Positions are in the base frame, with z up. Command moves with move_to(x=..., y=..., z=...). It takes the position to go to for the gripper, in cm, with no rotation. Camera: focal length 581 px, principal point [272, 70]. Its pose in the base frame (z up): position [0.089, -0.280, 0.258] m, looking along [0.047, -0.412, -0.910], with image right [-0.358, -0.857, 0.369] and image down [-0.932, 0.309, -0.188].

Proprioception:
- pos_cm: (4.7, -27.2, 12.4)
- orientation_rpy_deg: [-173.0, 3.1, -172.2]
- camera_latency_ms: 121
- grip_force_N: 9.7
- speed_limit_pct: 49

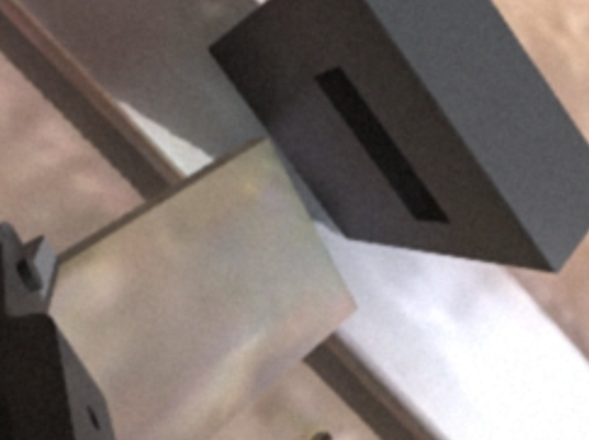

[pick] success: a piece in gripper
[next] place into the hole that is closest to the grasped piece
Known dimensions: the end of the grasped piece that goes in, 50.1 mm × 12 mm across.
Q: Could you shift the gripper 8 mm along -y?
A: move_to(x=4.7, y=-28.0, z=12.4)
